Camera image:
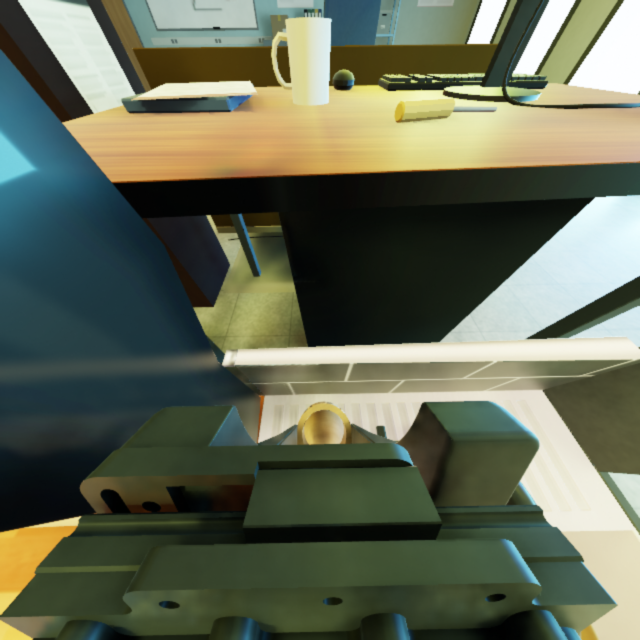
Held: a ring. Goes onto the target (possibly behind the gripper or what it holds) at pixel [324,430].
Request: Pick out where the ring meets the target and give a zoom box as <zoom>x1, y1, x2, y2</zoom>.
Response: <zoom>280, 380, 380, 480</zoom>
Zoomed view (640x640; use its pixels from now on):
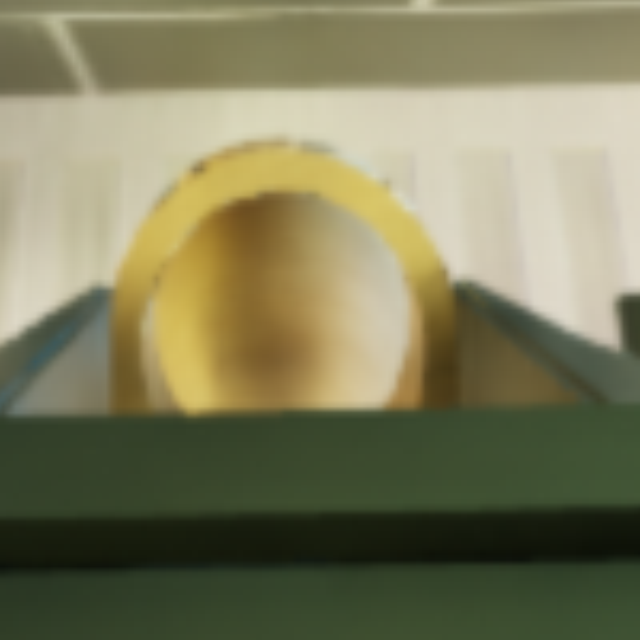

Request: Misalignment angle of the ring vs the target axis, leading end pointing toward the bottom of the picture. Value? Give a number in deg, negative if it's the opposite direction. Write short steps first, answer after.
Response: Leading end at (281, 314)
10 mm back along its center line: (282, 333)
If it were straight, that would be at (282, 305)
The difference has a component of 27.4 px toward the bottom of the picture
At about 9.74 px/mm, that's 27.4 / 9.74 = 2.8 mm
Its top leans asin(2.8 / 10) = 16° that way, so its leading end points toward the top of the picture
Answer: -16

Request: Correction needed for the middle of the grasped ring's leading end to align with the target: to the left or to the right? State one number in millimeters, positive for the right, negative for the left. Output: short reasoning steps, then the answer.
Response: Leading end at (281, 314), target at (282, 322)
Gap along the axis ≈ 15.7 mm
Pushed straight on, it lands at (280, 325)
Its miss has a component of 2.3 px to the left
Scale that way ≈ 7.32 px/mm
Offset = 2.3 / 7.32 = 0.3 mm
Answer: 0.3
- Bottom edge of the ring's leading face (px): (283, 507)
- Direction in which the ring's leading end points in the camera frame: [0.01, 0.32, 0.95]
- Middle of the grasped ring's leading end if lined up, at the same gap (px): (284, 311)
